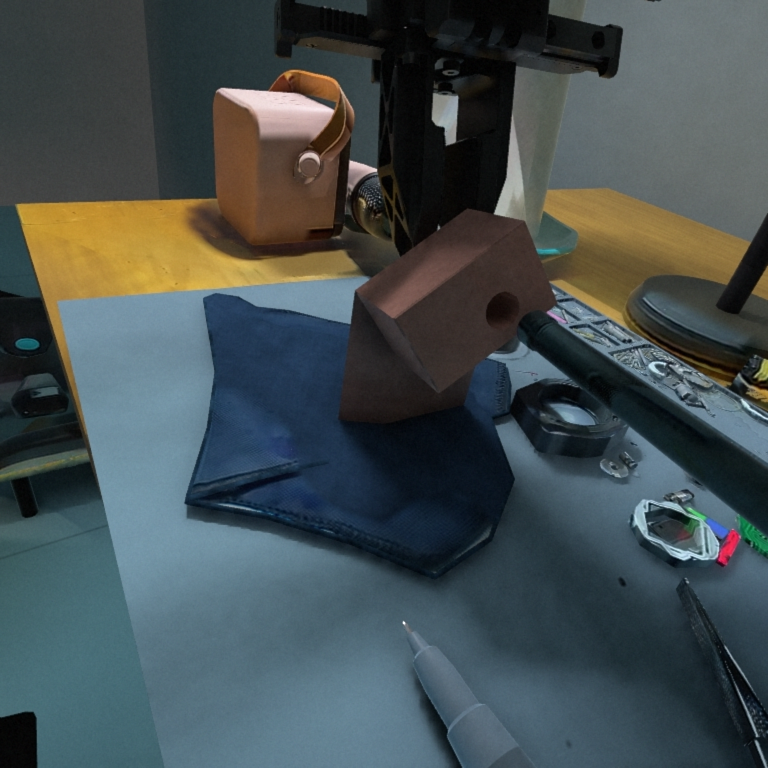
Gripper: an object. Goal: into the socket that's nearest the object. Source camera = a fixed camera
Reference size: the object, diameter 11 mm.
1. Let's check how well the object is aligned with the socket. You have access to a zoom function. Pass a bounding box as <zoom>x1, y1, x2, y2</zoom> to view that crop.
<zoom>470, 220, 640, 390</zoom>
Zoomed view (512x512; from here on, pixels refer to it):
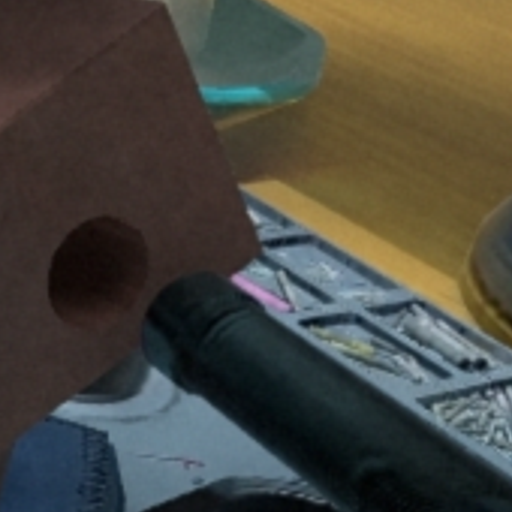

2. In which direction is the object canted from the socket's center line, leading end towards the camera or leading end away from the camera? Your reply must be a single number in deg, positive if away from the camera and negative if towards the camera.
-3

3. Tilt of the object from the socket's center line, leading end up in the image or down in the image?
Up

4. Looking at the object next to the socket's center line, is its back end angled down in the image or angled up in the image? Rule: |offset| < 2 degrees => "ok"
Down

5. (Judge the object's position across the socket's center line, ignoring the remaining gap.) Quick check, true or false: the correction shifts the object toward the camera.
True

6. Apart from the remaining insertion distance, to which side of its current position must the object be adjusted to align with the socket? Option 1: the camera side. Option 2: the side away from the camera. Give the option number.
1
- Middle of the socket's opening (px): (98, 273)
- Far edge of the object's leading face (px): (221, 336)
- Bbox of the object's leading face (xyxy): [135, 266, 232, 369]
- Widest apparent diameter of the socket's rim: 120 px
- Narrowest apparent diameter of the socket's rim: 94 px
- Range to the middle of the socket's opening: 16.9 cm
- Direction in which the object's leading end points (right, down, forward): [-0.35, -0.50, 0.79]

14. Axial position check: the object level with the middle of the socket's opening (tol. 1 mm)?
No
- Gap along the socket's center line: 7.7 mm
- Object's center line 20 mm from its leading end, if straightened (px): (319, 385)
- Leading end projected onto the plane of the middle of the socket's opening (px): (139, 297)
